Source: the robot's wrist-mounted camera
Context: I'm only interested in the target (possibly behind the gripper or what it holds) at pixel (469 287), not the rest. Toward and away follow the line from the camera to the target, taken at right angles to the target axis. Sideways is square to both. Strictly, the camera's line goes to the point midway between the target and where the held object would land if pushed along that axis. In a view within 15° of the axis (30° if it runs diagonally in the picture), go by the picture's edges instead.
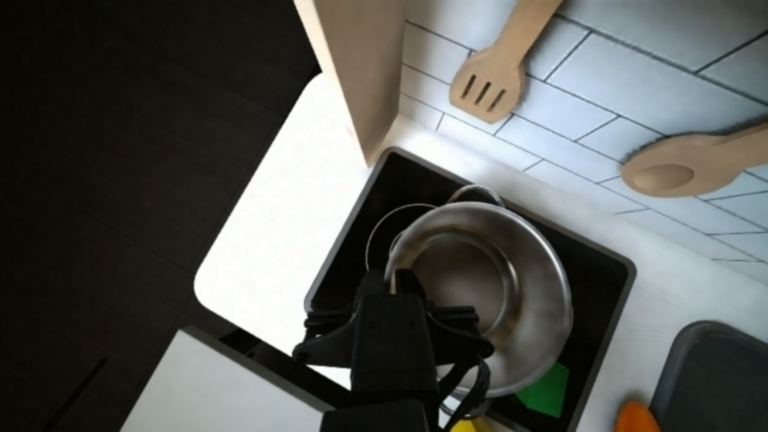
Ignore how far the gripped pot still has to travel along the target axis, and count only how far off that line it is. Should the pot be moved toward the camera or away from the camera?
away from the camera

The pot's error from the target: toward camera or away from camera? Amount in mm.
Toward camera, 21.0 mm.

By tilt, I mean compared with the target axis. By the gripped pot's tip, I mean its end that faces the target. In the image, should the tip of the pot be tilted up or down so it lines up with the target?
up

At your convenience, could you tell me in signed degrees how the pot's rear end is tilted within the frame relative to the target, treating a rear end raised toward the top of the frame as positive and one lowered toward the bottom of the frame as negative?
+7°
